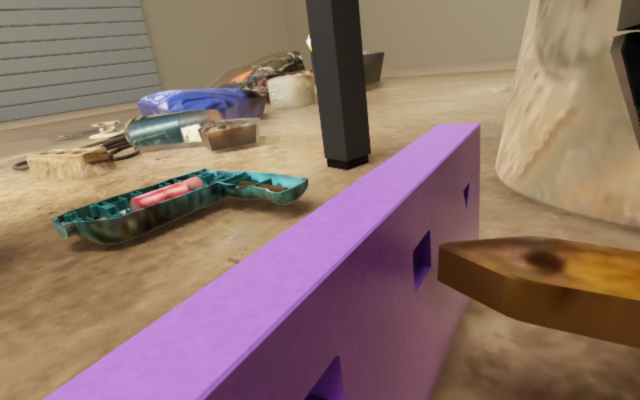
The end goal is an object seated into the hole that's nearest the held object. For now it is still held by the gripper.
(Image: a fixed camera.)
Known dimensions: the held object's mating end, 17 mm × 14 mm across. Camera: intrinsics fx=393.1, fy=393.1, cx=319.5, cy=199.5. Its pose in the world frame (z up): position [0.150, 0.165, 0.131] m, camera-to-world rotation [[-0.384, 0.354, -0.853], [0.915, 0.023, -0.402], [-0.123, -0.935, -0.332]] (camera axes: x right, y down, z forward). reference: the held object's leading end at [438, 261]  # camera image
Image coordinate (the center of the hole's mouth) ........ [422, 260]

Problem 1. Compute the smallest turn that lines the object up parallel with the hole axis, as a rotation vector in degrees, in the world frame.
[4, -1, -4]
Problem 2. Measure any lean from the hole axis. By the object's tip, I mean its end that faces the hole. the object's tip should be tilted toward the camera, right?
no
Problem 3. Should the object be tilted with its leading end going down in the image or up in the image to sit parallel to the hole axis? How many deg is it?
down, 1.3°
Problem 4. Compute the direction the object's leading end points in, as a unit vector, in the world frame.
[-0.08, -0.99, 0.07]
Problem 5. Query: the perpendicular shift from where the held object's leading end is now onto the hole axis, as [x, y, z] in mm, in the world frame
[2.4, -0.4, 1.0]
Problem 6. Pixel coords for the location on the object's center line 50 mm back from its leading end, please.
[619, 293]
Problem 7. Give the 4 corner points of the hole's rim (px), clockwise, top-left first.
[430, 228], [431, 267], [414, 294], [412, 251]
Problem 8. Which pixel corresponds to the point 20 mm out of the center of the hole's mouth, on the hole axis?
[485, 269]
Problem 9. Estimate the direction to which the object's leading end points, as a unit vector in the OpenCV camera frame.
[-0.89, -0.11, 0.45]
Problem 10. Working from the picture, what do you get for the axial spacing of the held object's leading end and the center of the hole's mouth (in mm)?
4 mm
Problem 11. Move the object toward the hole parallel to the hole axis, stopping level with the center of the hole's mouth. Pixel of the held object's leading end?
[424, 259]
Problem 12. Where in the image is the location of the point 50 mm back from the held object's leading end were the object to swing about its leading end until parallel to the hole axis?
[623, 289]
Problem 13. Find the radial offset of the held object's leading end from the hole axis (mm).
3 mm
